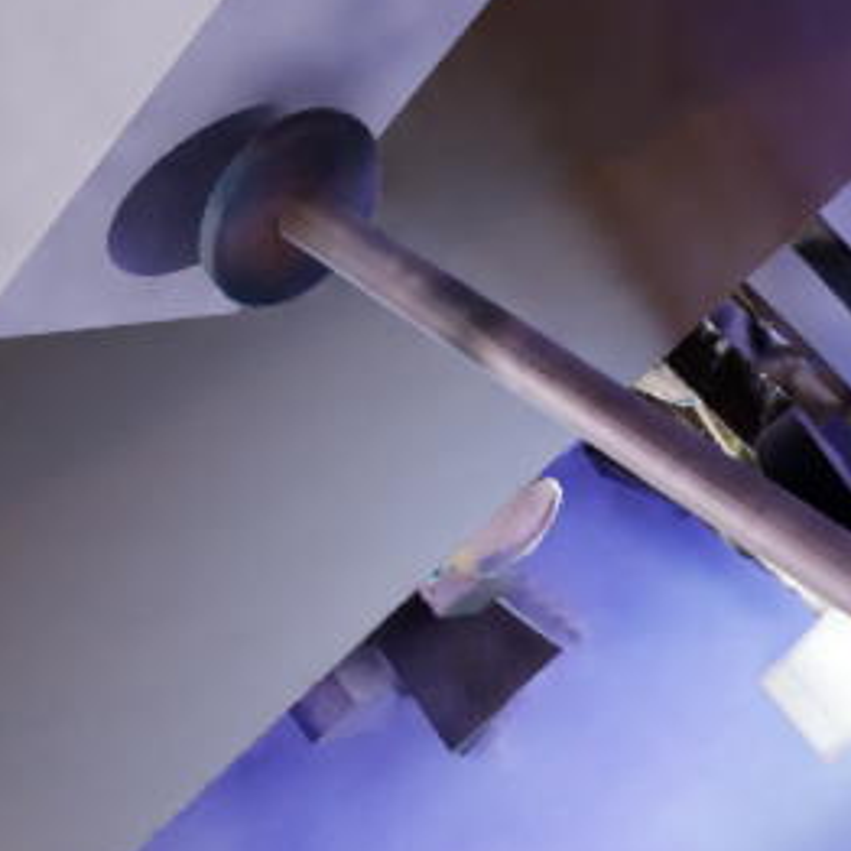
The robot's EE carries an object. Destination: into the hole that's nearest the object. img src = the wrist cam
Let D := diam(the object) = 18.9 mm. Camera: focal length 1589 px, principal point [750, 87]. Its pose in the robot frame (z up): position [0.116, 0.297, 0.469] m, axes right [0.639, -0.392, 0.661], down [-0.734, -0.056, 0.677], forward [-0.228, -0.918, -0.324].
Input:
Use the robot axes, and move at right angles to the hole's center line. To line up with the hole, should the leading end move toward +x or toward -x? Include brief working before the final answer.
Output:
Move to the right ≈ -3.7 mm, along [0.86, -0.51, 0.00]
Move further from the camera ≈ -1.0 mm, along [-0.51, -0.86, 0.00]
x: -3.7 × 0.86 + -1.0 × -0.51 = -2.7 mm
Final answer: -x
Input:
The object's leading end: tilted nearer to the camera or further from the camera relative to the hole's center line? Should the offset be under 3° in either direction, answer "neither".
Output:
Further
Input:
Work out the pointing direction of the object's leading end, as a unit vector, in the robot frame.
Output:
[-0.31, -0.08, -0.95]
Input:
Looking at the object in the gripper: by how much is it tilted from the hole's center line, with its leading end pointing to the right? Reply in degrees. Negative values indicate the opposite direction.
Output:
-13
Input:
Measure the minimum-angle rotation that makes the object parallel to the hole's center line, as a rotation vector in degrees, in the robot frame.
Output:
[5, -18, 0]
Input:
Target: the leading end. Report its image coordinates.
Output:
[287, 203]
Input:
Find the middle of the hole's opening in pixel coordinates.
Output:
[220, 190]
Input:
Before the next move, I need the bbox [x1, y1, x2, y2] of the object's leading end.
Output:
[196, 104, 368, 298]
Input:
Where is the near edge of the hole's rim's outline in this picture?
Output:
[180, 142]
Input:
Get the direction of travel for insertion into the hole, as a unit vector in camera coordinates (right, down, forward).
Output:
[-0.66, -0.68, 0.32]
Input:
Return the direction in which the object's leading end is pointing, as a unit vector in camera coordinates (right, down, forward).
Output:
[-0.80, -0.41, 0.45]
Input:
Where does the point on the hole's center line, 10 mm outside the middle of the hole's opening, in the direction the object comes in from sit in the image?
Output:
[285, 271]
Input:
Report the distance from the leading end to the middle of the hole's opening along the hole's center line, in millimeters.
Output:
4.4 mm
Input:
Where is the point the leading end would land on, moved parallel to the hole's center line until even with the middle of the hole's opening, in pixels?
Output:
[259, 168]
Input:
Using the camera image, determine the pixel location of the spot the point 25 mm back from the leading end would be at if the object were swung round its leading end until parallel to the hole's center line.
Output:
[458, 414]
